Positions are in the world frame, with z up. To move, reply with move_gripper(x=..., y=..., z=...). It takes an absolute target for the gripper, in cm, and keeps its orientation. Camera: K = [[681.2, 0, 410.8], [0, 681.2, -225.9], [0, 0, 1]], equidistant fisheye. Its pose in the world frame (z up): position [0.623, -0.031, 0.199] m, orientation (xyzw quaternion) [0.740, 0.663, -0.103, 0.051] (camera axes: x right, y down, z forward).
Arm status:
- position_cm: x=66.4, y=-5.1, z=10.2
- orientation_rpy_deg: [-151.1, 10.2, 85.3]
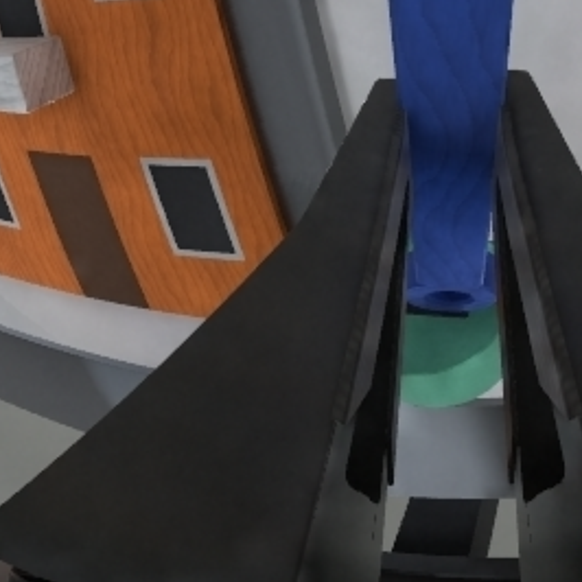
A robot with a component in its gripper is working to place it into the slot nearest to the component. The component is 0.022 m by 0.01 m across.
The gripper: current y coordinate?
-5.1

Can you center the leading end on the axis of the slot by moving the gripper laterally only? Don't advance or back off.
move_gripper(x=66.3, y=-5.9, z=10.1)

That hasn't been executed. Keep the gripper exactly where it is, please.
move_gripper(x=66.4, y=-5.1, z=10.2)
